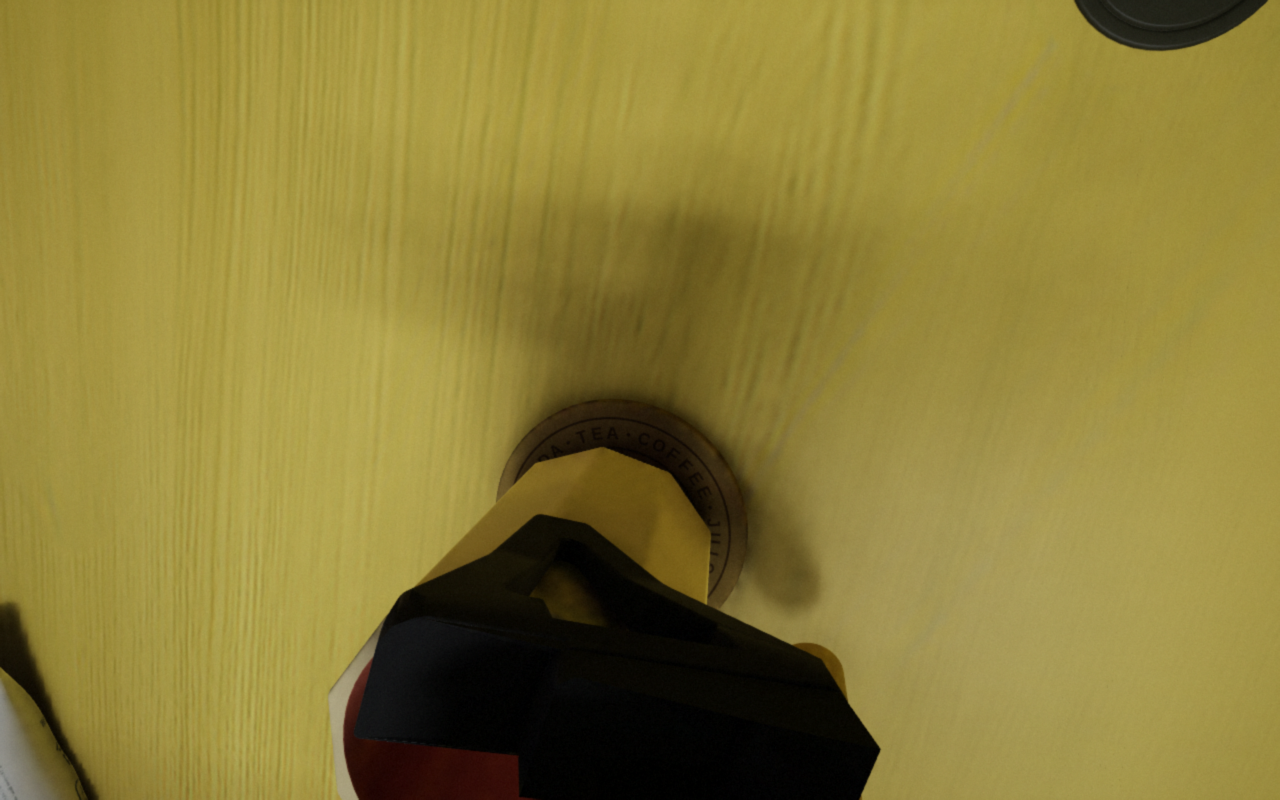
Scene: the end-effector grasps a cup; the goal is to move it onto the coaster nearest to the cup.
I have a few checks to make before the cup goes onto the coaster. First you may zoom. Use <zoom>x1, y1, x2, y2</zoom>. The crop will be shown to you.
<zoom>400, 270, 930, 800</zoom>
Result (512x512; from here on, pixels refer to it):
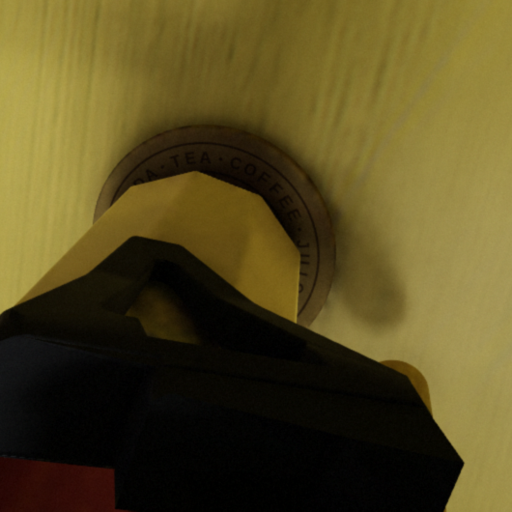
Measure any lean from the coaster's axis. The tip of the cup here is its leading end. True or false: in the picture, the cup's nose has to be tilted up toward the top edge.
False
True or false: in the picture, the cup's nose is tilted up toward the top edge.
True
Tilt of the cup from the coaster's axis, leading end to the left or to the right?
Left
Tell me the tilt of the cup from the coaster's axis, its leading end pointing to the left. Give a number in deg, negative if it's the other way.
4
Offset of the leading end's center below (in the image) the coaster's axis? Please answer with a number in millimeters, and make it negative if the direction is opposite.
5.8
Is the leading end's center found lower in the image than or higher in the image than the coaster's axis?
Lower
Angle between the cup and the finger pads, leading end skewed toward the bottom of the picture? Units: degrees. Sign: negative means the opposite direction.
0
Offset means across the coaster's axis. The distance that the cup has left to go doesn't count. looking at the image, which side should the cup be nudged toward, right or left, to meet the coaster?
right
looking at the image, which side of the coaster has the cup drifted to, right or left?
left
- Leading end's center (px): (195, 272)
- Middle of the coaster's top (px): (208, 249)
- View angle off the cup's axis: 29°
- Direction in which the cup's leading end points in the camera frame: [0.15, -0.23, 0.96]
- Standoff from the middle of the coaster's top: 8.7 mm
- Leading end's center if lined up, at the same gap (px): (202, 258)
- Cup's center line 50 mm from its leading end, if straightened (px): (151, 341)
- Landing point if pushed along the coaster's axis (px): (201, 263)
